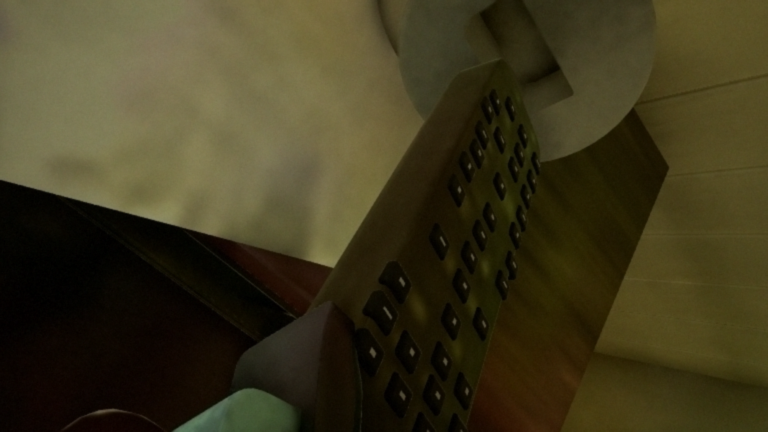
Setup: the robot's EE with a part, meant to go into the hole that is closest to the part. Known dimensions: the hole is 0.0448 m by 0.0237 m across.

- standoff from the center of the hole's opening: 23 mm
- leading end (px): (501, 110)

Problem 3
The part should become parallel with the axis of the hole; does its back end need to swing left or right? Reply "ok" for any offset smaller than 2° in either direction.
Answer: right
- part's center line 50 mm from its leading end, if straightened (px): (480, 196)
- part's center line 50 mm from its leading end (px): (463, 198)

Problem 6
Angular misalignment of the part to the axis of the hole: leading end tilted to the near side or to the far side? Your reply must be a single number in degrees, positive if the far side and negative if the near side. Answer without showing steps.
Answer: -2
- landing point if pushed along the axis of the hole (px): (508, 81)

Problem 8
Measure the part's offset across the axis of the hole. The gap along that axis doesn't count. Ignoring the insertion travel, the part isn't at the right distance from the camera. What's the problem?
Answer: It's too far from the camera.

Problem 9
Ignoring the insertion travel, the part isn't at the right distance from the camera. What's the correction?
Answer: Bring it closer to the camera.

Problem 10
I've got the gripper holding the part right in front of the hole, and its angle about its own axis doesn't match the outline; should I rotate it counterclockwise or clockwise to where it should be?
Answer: Rotate it 9° counterclockwise.
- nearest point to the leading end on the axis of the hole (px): (510, 88)
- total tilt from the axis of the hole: 6°
